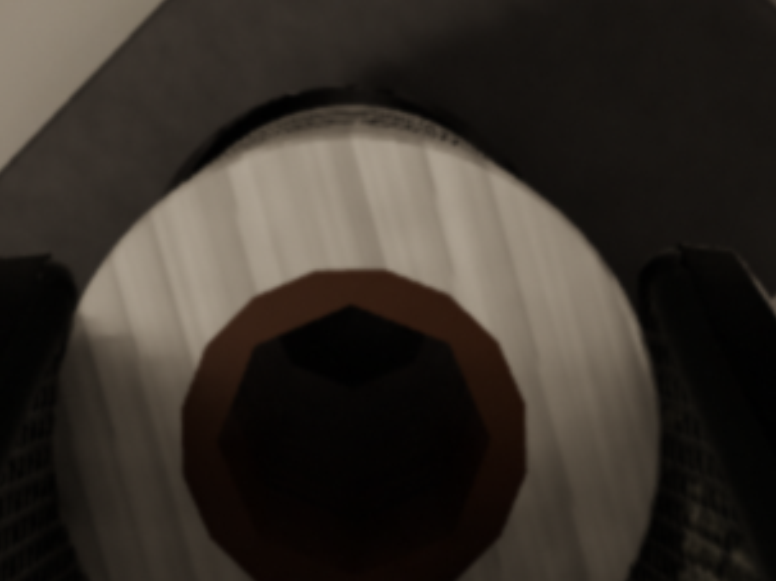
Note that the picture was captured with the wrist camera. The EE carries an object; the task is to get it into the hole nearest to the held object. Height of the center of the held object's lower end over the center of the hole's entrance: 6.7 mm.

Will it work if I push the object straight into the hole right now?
Yes. It's lined up and straight, so push it straight in.
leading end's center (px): (351, 301)
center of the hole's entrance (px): (347, 296)
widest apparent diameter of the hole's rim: 423 px
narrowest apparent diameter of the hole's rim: 419 px
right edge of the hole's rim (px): (559, 297)
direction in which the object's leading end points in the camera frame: [0.03, -0.03, 1.00]
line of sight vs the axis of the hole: 8°
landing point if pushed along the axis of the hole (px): (349, 291)
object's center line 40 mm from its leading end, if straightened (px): (370, 395)
